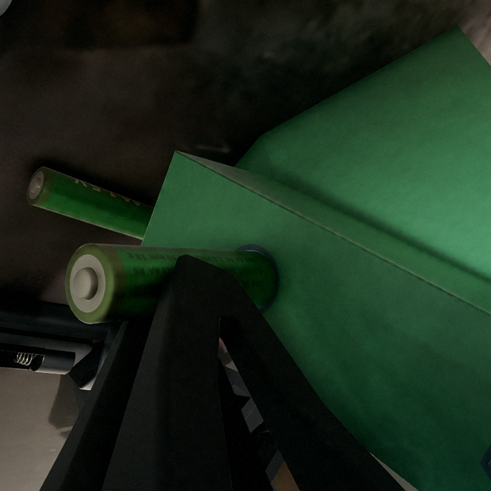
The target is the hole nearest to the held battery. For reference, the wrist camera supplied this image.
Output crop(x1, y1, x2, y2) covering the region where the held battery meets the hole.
crop(40, 140, 330, 430)
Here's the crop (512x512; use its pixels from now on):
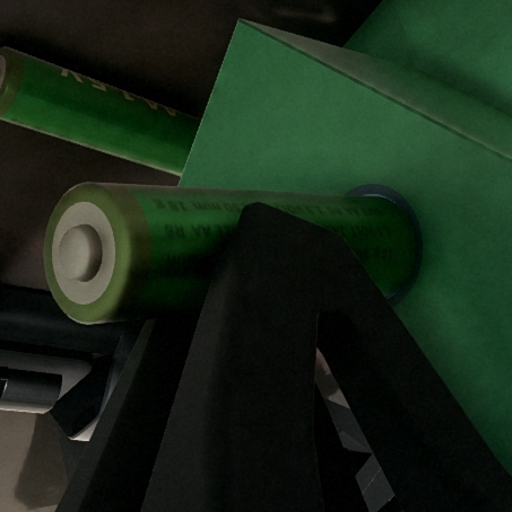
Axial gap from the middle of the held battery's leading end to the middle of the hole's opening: 0.4 mm
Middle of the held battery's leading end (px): [376, 247]
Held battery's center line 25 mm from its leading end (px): [251, 249]

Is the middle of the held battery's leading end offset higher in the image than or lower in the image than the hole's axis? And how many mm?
0.2 mm higher
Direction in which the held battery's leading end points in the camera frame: [0.61, 0.04, 0.79]
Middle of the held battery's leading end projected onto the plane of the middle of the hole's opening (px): [378, 247]
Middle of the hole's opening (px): [369, 248]

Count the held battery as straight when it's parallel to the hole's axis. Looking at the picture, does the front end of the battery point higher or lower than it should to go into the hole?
higher

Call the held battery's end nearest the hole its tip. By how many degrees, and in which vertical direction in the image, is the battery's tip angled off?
2° up
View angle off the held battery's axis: 37°

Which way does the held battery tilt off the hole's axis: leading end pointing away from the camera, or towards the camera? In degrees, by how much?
1° away
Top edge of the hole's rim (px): [371, 193]
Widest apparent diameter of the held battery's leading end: 102 px
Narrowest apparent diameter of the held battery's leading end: 81 px
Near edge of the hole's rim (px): [414, 250]

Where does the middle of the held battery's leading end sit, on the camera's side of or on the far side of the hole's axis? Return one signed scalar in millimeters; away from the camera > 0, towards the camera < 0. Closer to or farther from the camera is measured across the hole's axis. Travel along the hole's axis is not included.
-1.6
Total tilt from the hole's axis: 2°
